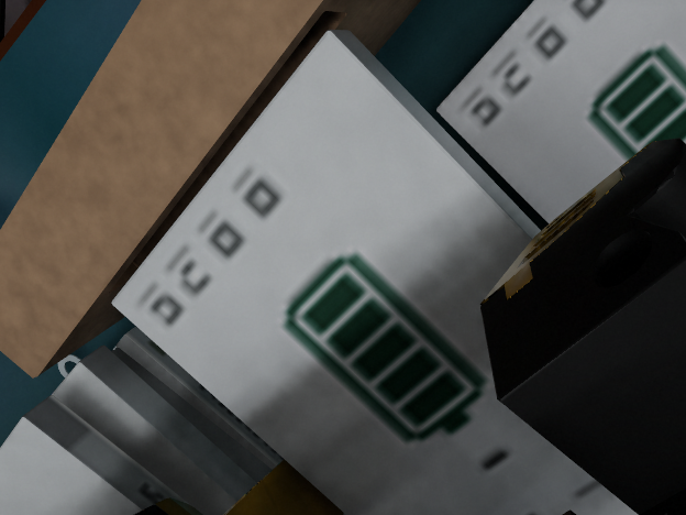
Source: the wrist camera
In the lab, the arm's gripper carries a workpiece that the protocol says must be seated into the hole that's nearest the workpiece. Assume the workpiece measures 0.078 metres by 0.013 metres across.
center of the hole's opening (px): (219, 163)
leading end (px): (219, 175)
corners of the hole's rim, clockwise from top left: (324, 10), (348, 12), (144, 271), (107, 294)
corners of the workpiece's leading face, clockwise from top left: (328, 27), (348, 27), (140, 283), (108, 303)
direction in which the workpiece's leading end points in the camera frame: [-0.71, -0.69, -0.14]
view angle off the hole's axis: 78°
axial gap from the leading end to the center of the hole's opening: 2.7 mm
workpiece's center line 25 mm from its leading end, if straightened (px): (307, 259)
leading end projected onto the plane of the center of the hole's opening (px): (209, 166)

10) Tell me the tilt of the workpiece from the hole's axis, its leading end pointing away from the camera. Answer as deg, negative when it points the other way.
0

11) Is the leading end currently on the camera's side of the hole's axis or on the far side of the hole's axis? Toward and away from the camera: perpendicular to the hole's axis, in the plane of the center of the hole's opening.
camera's side

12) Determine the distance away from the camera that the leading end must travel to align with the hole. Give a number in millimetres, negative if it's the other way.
+4.4

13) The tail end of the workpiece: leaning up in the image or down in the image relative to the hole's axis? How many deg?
0°
